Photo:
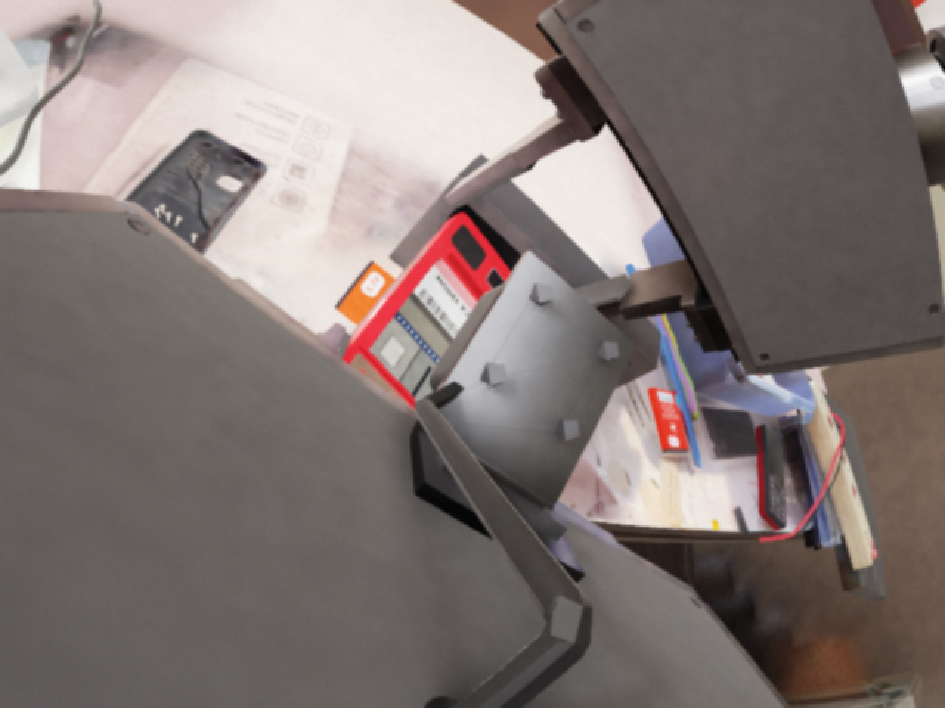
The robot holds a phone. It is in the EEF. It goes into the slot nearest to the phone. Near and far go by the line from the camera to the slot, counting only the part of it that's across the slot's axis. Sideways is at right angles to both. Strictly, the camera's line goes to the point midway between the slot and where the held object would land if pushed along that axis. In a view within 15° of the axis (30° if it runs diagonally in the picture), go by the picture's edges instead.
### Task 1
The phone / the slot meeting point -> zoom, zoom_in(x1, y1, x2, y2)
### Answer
zoom_in(310, 100, 640, 430)
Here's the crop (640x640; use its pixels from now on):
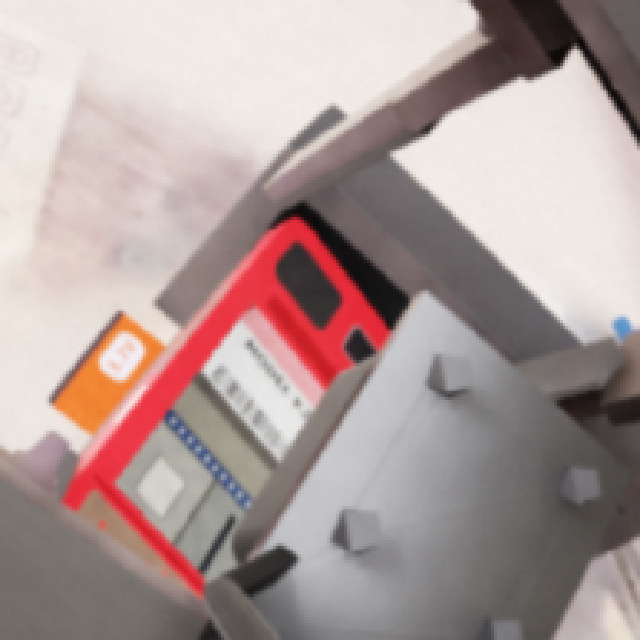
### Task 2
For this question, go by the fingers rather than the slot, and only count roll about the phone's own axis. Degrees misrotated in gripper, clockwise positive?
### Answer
+13°
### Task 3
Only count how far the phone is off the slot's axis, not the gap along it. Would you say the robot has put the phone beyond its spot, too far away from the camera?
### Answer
Yes
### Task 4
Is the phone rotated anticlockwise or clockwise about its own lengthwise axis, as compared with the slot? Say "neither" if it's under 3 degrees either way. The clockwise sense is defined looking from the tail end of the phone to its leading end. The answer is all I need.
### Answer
clockwise
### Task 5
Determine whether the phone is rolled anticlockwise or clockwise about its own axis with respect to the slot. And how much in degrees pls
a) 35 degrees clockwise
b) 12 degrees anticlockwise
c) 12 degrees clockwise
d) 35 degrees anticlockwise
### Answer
c
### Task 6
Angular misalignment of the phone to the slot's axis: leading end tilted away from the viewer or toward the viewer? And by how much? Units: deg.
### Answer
toward, 1 degree
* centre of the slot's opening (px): (353, 283)
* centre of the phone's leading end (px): (335, 293)
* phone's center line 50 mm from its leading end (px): (256, 411)
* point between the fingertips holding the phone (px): (165, 562)
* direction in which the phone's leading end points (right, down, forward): [0.36, -0.66, 0.66]
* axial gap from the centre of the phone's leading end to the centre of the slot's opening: 2.0 mm
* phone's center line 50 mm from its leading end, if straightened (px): (254, 406)
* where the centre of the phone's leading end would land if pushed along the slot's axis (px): (338, 289)
